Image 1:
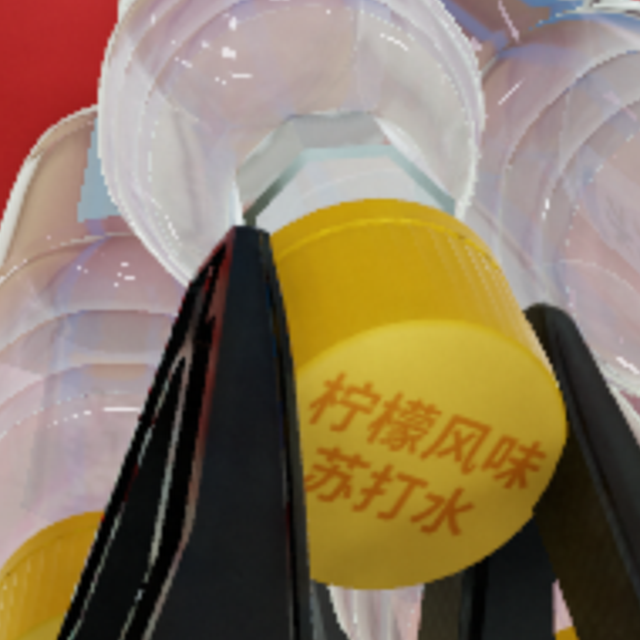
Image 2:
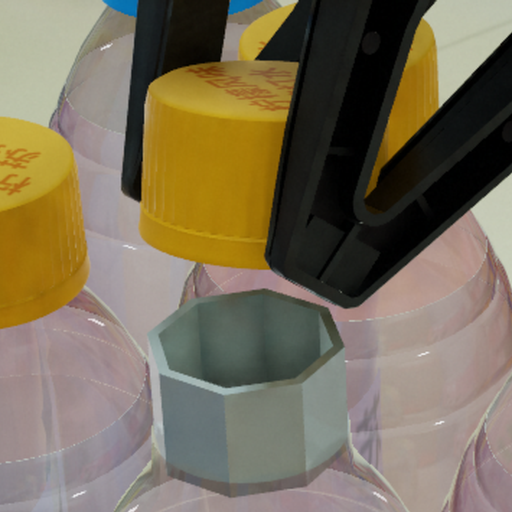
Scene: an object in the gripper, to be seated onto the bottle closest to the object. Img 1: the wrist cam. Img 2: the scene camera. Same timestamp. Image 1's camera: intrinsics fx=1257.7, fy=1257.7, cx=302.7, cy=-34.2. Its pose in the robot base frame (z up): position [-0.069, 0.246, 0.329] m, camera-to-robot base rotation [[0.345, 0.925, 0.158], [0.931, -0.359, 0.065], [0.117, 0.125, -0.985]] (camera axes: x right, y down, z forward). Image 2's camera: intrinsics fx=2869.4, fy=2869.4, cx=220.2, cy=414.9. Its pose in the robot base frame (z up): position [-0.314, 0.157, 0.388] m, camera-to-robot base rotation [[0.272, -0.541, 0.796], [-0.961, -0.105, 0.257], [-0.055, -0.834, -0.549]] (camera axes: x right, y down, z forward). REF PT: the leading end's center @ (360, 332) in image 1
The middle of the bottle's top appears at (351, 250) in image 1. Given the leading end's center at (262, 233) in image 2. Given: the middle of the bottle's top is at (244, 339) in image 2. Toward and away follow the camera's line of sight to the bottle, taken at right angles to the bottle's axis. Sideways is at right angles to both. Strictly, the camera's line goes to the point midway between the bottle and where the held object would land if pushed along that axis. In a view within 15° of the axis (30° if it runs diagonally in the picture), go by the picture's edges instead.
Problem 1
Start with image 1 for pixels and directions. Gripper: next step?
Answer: Swing the object's back end 14° toward the viewer, pivoting on its leading end. Move the object 2.4 mm to the right and 2.6 mm toward the viewer. Then slide it straight on.
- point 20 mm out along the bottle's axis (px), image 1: (383, 322)
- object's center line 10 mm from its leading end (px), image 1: (384, 398)
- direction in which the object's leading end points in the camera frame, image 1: [-0.18, -0.35, 0.92]
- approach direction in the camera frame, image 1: [-0.12, -0.12, 0.99]
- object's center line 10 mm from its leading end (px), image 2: (265, 156)
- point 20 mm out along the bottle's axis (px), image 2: (236, 203)
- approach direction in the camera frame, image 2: [0.06, 0.83, 0.55]
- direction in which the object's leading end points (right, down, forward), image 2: [-0.03, 0.94, 0.34]
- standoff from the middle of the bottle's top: 14.5 mm
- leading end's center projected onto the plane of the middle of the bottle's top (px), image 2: (267, 330)
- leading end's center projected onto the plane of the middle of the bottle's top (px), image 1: (339, 279)
